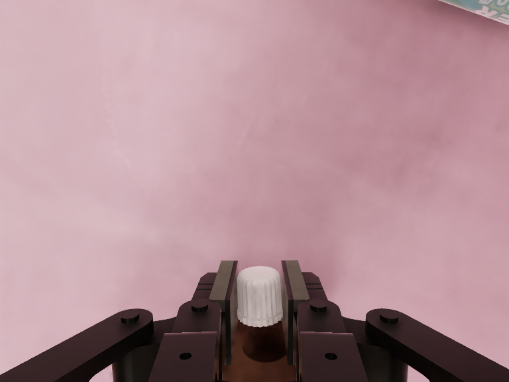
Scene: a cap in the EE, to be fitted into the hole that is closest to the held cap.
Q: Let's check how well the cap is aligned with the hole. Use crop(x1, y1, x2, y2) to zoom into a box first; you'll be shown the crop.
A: crop(170, 200, 340, 370)
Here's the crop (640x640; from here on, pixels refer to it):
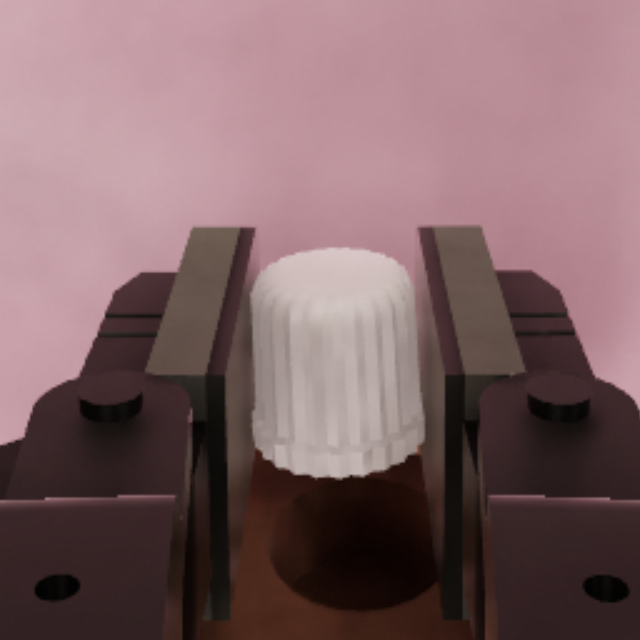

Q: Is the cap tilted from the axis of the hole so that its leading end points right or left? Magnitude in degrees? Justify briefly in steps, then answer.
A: Leading end at [339, 433]
10 mm back along its center line: [334, 339]
If it were straight, that would be at [335, 348]
The difference has a component of 0.9 px left
At about 10.17 px/mm, that's 0.9 / 10.17 = 0.1 mm
Its back end leans asin(0.1 / 10) = 1° that way, so its leading end points right
Final answer: 1° right

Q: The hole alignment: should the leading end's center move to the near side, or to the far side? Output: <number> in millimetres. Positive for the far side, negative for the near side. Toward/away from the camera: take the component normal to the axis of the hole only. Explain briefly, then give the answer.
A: Leading end at [339, 433], hole at [360, 540]
Gap along the axis ≈ 9.0 mm
Pushed straight in, it lands at [342, 505]
Its miss has a component of 35.4 px to the far side
Scale that way ≈ 7.02 px/mm
Offset = 35.4 / 7.02 = 5.0 mm
Final answer: -5.0

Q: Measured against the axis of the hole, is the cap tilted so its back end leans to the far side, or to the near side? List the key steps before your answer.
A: If it were straight, the cap would be seen about 52° from end-on
It's seen about 62° from end-on
Its back end leans 62 - 52 = 10° to the far side, so its leading end points to the near side
Final answer: Far side
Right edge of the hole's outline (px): [453, 536]
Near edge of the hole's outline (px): [364, 611]
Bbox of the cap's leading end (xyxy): [252, 391, 427, 479]
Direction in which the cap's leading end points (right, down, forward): [0.05, 0.98, 0.18]
